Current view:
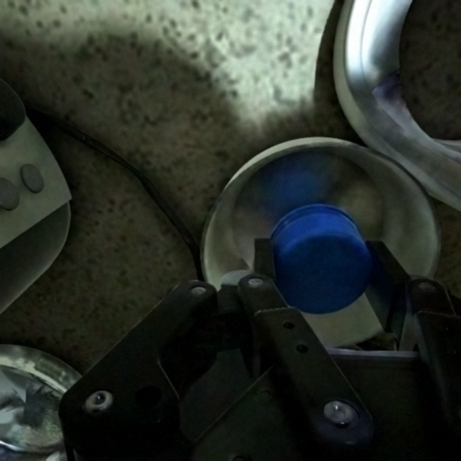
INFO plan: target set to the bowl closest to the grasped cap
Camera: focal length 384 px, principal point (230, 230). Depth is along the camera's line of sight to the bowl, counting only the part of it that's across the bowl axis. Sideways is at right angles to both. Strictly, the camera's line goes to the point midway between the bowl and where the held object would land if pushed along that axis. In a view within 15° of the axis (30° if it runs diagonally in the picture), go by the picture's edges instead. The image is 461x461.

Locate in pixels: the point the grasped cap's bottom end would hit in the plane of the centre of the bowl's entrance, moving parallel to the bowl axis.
(313, 244)
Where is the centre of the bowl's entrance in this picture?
(317, 260)
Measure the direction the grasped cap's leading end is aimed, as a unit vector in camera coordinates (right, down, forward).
[0.06, -0.43, 0.90]
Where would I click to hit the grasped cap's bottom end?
(313, 246)
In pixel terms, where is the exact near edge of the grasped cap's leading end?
(301, 205)
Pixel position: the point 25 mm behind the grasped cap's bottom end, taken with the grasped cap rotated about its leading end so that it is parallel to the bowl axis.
(322, 274)
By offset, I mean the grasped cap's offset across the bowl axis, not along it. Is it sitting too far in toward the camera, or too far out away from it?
Too far in toward the camera
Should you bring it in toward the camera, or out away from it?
Out away from it
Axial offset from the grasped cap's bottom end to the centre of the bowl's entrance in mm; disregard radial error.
2 mm
